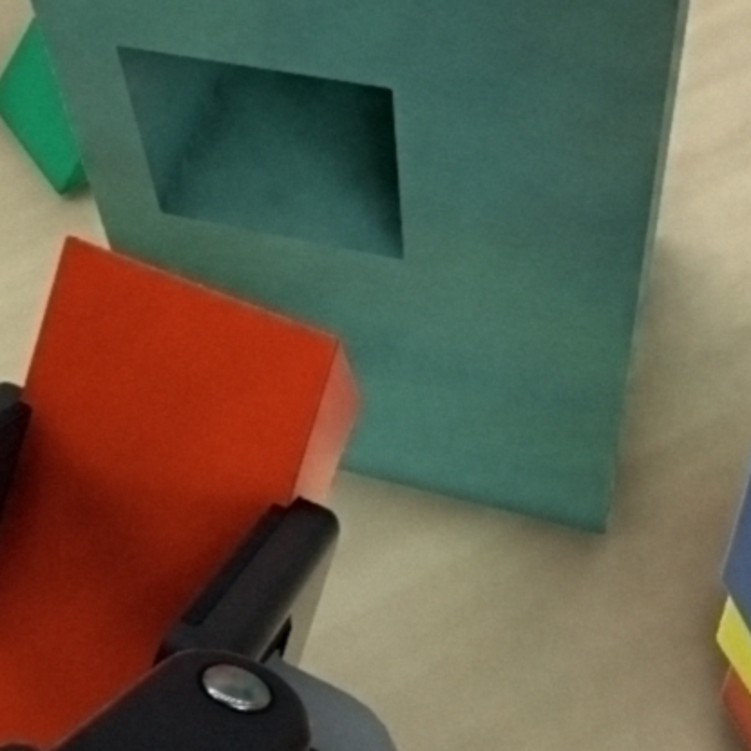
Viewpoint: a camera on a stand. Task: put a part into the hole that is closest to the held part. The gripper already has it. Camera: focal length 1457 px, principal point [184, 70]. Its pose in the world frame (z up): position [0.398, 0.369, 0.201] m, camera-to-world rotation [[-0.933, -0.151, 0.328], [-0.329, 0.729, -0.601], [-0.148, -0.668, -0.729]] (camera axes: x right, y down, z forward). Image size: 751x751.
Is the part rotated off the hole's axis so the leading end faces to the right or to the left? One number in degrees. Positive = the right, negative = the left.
2
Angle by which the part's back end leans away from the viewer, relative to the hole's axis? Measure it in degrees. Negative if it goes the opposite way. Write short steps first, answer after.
If it were straight, the part would be seen about 62° from end-on
It's seen about 80° from end-on
Its back end leans 80 - 62 = 18° away from the viewer, so its leading end points toward the viewer
So: 18
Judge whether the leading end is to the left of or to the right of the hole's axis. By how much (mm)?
right, 2.0 mm
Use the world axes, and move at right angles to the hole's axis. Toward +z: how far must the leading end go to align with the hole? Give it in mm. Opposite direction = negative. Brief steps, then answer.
Move to the right ≈ -2.0 mm, along [-0.95, 0.00, -0.32]
Move away from the viewer ≈ -3.3 mm, along [0.32, 0.00, -0.95]
z: -2.0 × -0.32 + -3.3 × -0.95 = 3.8 mm
So: 3.8
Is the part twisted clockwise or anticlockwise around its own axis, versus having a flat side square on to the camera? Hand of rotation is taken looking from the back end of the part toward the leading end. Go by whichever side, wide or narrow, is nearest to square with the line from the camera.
anticlockwise
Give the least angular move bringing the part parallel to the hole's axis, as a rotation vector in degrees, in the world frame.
[17, 0, 8]
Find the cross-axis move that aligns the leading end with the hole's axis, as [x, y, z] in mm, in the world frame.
[0.9, 0.0, 3.8]
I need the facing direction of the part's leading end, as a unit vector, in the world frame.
[-0.14, -0.95, 0.29]
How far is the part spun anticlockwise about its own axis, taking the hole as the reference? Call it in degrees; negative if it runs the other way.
-5
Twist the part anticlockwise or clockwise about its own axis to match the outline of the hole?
anticlockwise
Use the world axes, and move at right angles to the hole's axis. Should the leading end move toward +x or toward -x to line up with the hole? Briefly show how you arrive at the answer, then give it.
Move to the right ≈ -2.0 mm, along [-0.95, 0.00, -0.32]
Move away from the viewer ≈ -3.3 mm, along [0.32, 0.00, -0.95]
x: -2.0 × -0.95 + -3.3 × 0.32 = 0.8 mm
So: +x
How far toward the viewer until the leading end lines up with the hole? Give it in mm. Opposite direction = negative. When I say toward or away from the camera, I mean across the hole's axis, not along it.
3.3
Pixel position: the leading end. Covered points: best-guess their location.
[222, 321]
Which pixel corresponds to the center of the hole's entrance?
[265, 156]
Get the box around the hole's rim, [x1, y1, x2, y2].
[115, 45, 404, 260]
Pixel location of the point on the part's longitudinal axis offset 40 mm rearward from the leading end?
[62, 698]
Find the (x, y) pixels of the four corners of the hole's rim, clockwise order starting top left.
[115, 45], [392, 88], [404, 260], [160, 212]
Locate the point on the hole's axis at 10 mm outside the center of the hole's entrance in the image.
[237, 227]
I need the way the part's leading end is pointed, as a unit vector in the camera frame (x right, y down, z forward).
[0.40, -0.86, 0.31]
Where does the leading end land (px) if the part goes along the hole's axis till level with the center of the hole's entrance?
[276, 178]
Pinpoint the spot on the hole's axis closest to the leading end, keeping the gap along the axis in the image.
[209, 299]
